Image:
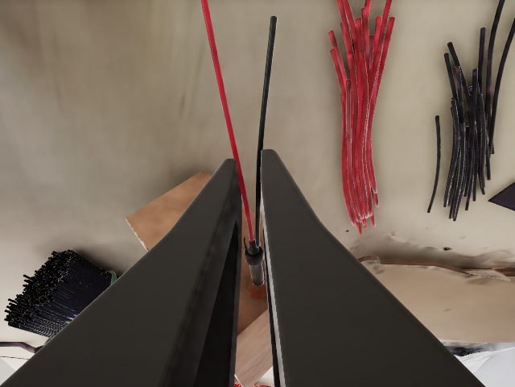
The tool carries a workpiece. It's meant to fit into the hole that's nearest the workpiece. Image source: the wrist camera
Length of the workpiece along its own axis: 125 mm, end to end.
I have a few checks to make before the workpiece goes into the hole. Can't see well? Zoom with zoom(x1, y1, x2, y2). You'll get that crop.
zoom(210, 210, 310, 310)
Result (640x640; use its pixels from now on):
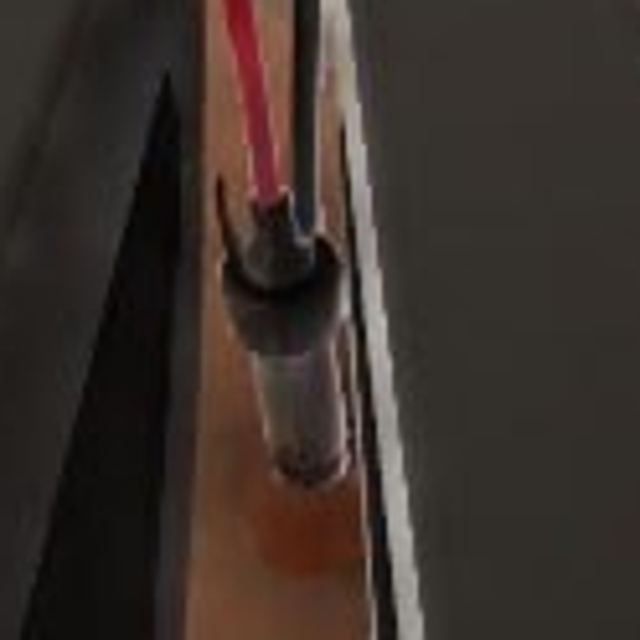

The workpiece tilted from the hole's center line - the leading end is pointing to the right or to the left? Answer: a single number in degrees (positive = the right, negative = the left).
-3

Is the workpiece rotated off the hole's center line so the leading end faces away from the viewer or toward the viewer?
Toward

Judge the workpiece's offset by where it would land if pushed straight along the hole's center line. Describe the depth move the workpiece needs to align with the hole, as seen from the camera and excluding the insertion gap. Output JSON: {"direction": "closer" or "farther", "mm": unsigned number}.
{"direction": "closer", "mm": 0.9}

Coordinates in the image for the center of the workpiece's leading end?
(311, 469)

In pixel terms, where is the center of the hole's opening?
(319, 513)

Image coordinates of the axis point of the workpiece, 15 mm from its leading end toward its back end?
(281, 256)

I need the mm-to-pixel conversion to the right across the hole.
20.2

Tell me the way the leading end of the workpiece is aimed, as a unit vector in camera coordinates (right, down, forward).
[0.09, 0.80, 0.59]

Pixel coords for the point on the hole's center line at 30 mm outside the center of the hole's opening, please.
(244, 168)

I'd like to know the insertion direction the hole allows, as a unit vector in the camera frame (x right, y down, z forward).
[0.10, 0.67, 0.74]

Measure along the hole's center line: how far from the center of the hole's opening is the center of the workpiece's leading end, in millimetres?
2.8 mm

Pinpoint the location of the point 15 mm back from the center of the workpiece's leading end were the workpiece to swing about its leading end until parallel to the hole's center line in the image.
(277, 310)

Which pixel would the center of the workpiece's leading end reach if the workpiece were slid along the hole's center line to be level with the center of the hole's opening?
(317, 496)

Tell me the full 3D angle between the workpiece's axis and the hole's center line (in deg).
11°
